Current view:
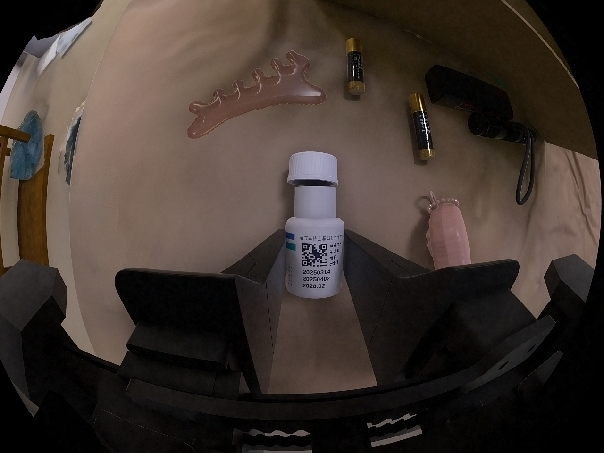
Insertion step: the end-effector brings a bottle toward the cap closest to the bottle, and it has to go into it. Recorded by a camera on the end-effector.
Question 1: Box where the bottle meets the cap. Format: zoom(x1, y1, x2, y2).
zoom(220, 120, 410, 310)
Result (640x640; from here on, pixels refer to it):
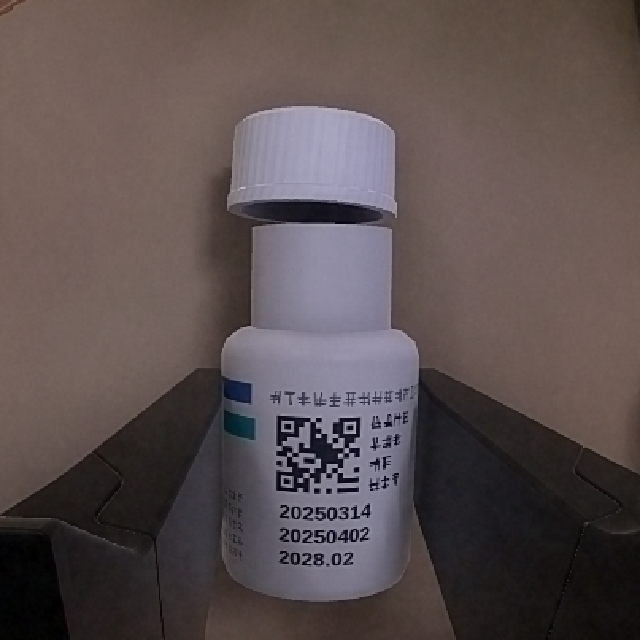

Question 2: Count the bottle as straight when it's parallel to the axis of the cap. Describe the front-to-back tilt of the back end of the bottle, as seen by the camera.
Leaning away from the camera

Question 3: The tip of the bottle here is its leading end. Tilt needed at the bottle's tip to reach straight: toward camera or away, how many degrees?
Away, 4°

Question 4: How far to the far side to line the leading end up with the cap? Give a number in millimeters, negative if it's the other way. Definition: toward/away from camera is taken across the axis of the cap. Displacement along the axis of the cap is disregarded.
7.7

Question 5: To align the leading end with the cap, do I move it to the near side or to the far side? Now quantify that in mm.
7.7 mm to the far side
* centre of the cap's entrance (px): [311, 213]
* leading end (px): [322, 228]
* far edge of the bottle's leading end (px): [321, 232]
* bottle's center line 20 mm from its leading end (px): [320, 374]
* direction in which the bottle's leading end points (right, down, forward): [0.01, -0.99, -0.10]
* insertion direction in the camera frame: [0.05, -1.00, -0.04]
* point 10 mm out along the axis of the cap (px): [308, 281]
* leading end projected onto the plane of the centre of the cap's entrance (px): [323, 205]
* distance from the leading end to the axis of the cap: 7.9 mm
